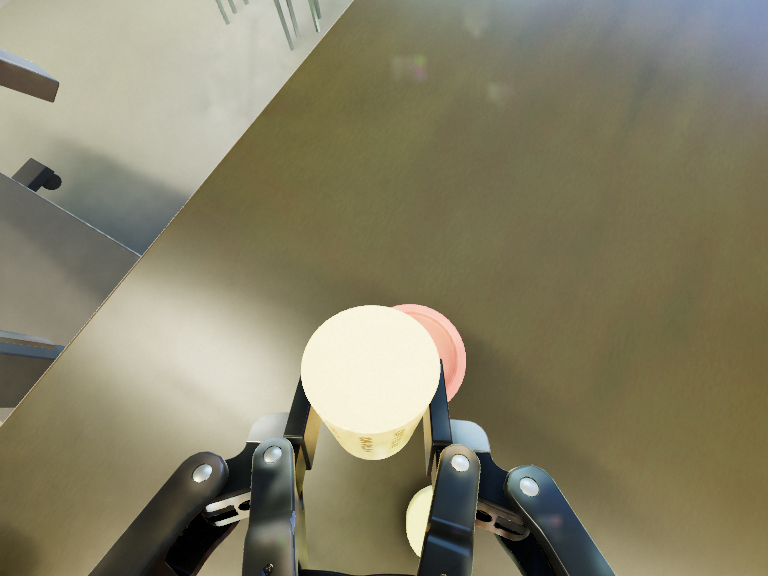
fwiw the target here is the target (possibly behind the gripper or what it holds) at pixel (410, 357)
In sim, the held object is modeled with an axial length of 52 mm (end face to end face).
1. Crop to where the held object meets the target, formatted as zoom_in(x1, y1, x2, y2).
zoom_in(240, 246, 570, 576)
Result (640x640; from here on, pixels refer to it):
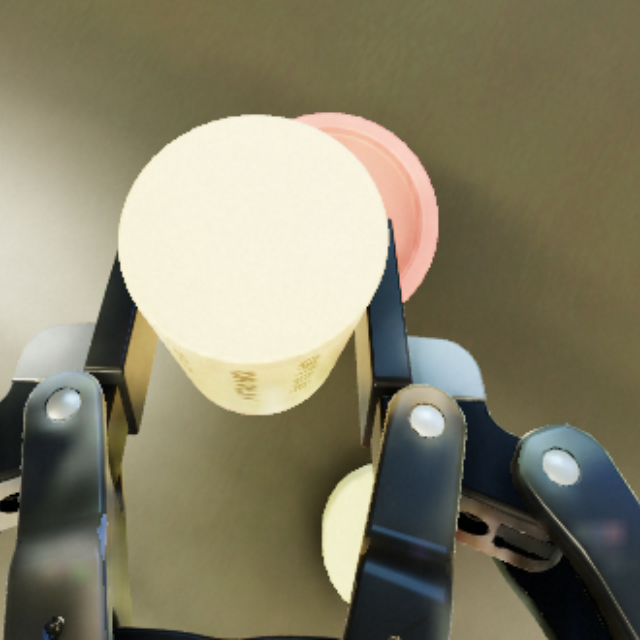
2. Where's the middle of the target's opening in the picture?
(329, 216)
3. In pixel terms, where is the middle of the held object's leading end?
(259, 327)
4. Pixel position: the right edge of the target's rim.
(422, 215)
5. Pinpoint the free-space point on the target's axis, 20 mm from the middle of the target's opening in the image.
(330, 205)
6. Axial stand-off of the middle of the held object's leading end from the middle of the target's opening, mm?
Unclear when looking along the axis: probably 0 to 13 mm. A look from the side would help.
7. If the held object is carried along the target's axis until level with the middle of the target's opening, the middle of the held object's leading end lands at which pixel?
(261, 326)
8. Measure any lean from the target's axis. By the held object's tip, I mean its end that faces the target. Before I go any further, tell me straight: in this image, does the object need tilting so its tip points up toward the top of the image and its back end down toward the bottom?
Yes
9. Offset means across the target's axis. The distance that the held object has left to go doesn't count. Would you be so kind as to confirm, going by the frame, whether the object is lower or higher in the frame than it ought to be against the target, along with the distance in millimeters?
Lower, 26.1 mm
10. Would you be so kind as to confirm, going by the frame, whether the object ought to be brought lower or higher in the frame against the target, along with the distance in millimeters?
Higher, 26.1 mm
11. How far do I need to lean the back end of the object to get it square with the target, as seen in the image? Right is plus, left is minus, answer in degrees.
-3°
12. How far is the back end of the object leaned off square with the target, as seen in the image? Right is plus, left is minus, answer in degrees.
3°
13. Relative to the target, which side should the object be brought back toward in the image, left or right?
Right
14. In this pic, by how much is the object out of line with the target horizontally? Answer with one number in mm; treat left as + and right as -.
+16.9 mm
